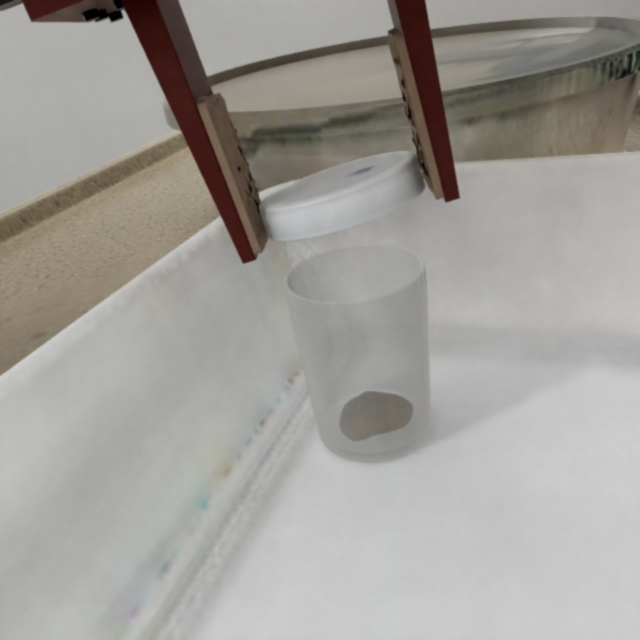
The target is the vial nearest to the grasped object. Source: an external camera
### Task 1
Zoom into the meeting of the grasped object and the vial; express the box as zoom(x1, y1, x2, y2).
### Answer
zoom(230, 70, 490, 330)
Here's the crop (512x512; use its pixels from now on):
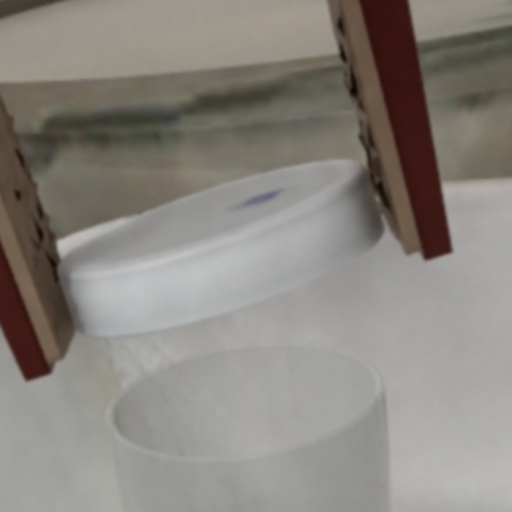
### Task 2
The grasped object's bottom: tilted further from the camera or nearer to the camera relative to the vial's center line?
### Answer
nearer
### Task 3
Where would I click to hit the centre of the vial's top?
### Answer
(243, 394)
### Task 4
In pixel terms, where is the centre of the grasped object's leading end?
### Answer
(227, 276)
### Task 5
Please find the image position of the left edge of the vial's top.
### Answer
(104, 414)
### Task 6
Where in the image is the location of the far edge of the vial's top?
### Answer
(236, 343)
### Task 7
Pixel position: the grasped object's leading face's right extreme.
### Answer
(384, 226)
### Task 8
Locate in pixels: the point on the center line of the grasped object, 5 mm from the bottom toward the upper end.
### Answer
(216, 241)
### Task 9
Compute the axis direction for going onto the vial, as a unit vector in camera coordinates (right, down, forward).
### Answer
[0.15, 0.88, 0.46]
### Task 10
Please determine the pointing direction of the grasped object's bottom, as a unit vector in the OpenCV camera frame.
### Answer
[0.31, 0.89, 0.34]
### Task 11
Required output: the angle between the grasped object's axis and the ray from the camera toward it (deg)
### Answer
78.1 deg
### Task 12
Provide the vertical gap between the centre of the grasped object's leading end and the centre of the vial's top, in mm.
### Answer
17 mm
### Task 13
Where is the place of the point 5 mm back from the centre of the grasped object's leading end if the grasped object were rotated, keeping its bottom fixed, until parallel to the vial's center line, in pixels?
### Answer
(222, 240)
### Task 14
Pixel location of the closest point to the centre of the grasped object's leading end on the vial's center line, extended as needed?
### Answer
(226, 276)
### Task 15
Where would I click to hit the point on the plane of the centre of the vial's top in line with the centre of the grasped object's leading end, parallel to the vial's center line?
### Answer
(244, 394)
